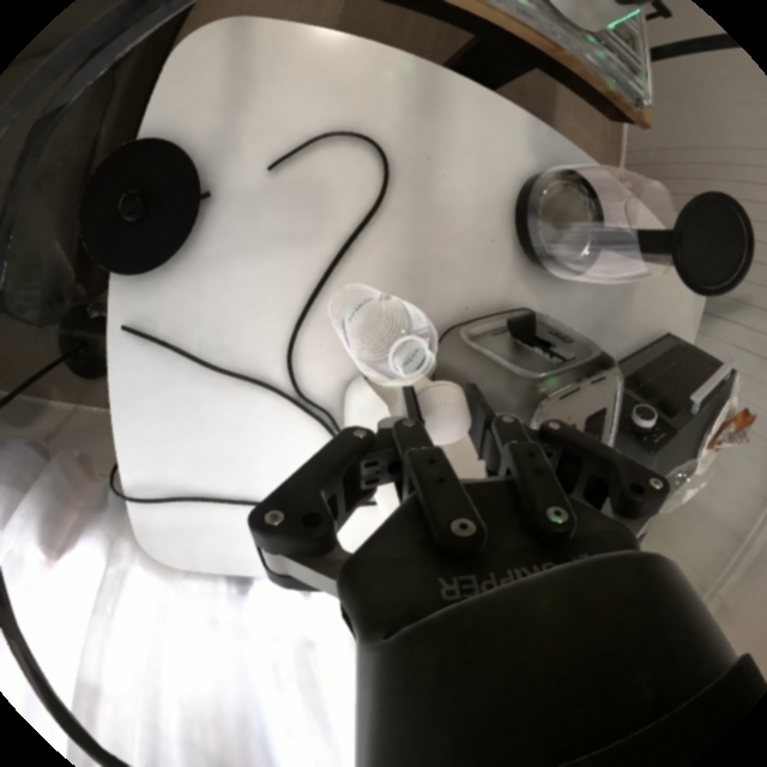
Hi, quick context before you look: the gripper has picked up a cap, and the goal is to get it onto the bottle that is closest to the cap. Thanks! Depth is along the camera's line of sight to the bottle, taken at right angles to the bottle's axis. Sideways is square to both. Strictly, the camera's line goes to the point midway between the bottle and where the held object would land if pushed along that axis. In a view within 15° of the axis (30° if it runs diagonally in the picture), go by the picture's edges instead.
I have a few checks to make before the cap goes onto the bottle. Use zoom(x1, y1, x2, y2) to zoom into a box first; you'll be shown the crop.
zoom(330, 320, 470, 460)
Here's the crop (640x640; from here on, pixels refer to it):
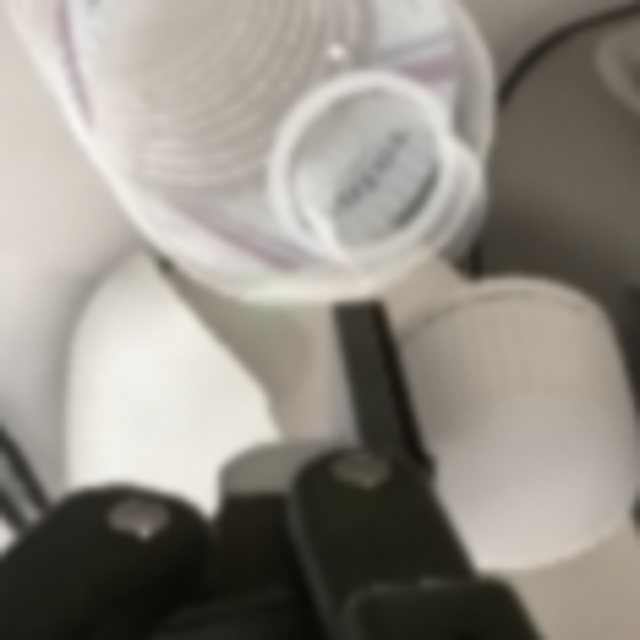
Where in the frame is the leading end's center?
(496, 371)
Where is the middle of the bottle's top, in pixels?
(409, 209)
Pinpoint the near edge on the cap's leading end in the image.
(421, 305)
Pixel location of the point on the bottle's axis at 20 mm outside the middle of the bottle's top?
(471, 263)
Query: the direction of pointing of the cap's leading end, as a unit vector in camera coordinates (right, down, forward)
[-0.04, -0.66, 0.75]
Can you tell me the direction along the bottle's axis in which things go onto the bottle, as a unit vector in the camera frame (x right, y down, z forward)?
[-0.28, -0.38, 0.88]
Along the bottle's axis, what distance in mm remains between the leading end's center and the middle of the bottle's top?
38.3 mm
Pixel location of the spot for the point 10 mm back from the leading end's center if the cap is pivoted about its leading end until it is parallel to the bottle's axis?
(536, 410)
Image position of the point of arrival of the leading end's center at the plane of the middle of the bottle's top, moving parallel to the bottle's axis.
(375, 249)
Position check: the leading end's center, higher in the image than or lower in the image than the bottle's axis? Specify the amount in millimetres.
7.0 mm lower
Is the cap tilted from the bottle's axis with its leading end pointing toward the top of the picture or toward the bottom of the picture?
Up
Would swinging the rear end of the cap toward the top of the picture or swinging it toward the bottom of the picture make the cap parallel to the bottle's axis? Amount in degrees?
23° up
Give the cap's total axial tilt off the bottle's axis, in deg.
23
